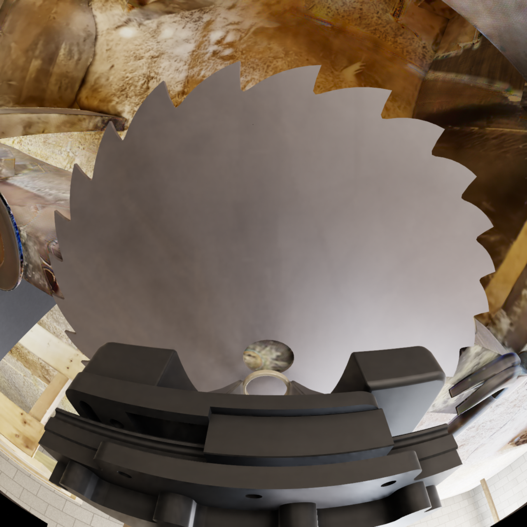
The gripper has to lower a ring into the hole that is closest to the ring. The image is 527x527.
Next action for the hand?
Tilt the ring's tail end 9° to the far side, pivoting on its leading end. Move the ring 1 mm right and 20 mm to the near side. Then slide it straight in.

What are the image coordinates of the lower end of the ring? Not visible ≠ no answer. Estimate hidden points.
(266,387)

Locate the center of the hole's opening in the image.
(268,358)

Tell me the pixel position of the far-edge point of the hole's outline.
(267,375)

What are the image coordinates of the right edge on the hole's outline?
(294,359)

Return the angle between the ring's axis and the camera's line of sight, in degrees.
43°

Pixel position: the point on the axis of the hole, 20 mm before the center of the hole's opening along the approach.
(267,384)

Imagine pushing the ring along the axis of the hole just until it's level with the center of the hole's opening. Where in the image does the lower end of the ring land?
(266,379)

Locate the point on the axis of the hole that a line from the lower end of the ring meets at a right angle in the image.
(268,367)
